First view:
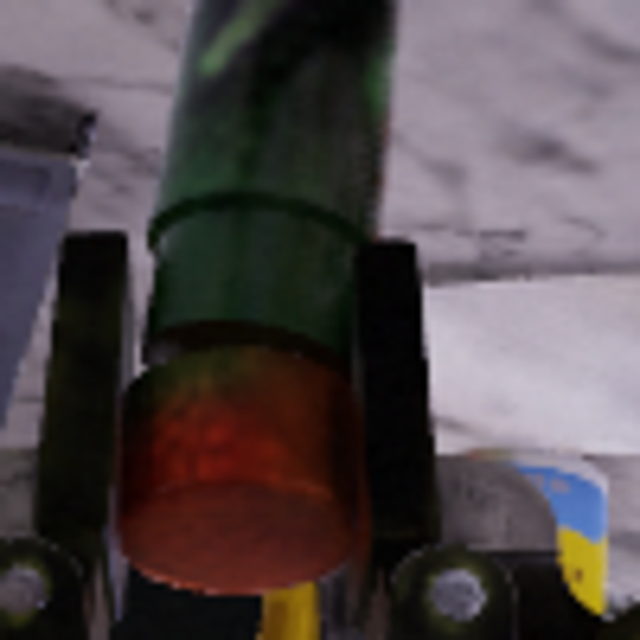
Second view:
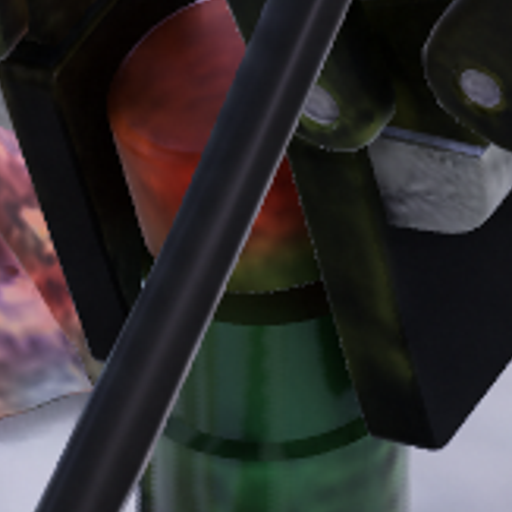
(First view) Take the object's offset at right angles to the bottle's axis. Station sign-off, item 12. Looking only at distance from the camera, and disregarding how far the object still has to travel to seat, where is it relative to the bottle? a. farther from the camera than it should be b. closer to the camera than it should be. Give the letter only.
a
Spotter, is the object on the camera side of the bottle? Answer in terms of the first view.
No
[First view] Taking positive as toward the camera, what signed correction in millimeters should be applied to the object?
+2.6 mm
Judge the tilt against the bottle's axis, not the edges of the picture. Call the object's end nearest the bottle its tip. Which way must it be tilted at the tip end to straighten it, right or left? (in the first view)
right
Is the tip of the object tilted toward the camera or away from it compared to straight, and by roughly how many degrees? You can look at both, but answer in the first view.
Away from the camera, 10°
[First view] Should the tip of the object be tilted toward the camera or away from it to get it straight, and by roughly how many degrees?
Toward the camera, 10°
